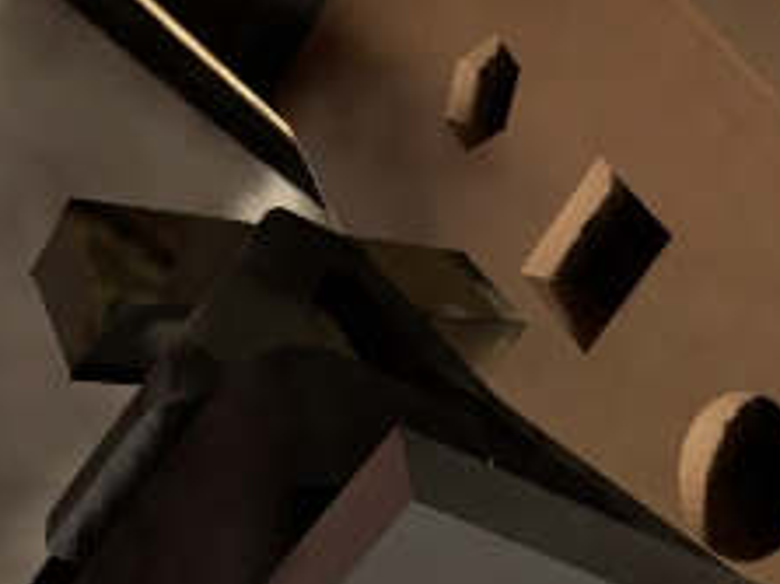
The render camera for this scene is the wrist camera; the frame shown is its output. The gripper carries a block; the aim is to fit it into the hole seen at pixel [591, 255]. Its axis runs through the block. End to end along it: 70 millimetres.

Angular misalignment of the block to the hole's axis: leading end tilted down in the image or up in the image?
Up

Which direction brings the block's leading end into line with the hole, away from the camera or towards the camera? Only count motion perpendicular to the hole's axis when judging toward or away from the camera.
Towards

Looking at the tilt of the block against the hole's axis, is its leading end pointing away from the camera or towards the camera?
Away

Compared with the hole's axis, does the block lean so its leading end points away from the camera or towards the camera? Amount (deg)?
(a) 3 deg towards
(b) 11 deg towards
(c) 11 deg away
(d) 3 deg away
c

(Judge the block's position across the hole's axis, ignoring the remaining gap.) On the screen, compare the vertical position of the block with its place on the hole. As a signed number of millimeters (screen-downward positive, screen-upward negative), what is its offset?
+14.9 mm

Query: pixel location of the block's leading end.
[464, 332]

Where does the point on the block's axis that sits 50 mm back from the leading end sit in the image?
[198, 305]

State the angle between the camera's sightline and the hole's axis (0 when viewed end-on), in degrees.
48 deg

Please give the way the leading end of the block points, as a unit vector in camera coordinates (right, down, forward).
[0.70, 0.18, 0.69]

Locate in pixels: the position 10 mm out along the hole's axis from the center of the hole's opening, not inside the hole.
[539, 243]

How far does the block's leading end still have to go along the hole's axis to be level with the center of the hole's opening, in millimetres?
10.9 mm

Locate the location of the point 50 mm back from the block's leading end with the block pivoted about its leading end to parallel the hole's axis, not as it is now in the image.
[162, 278]

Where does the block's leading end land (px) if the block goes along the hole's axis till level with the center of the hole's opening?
[520, 342]

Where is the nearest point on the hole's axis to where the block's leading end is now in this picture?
[534, 242]
